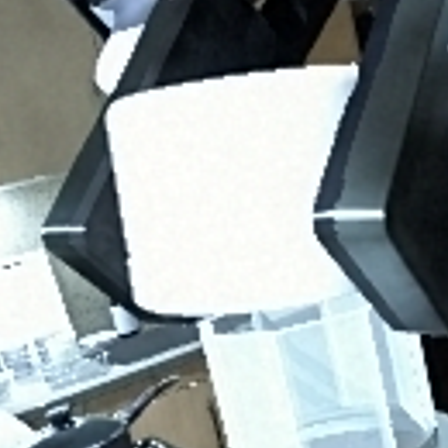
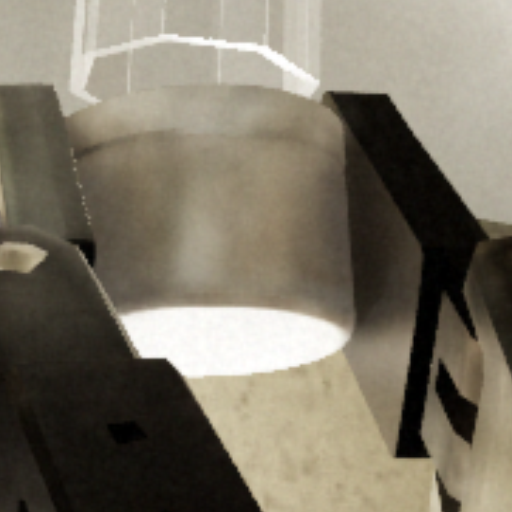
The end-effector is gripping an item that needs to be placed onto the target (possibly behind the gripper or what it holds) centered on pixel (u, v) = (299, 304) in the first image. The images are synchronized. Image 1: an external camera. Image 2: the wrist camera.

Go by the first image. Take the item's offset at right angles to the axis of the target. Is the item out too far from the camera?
No
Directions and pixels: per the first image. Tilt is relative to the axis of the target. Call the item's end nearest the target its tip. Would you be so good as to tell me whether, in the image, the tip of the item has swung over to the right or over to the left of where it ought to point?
It has swung 5.8° over to the left.
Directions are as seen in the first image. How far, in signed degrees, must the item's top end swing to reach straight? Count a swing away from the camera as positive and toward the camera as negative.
+1.5°
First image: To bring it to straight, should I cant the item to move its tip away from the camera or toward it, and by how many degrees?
Tip toward the camera, 1.5°
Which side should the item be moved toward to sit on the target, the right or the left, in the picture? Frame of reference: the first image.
right
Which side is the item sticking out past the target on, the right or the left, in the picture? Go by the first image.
left
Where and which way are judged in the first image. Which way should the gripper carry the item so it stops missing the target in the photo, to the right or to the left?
It should carry it to the right.
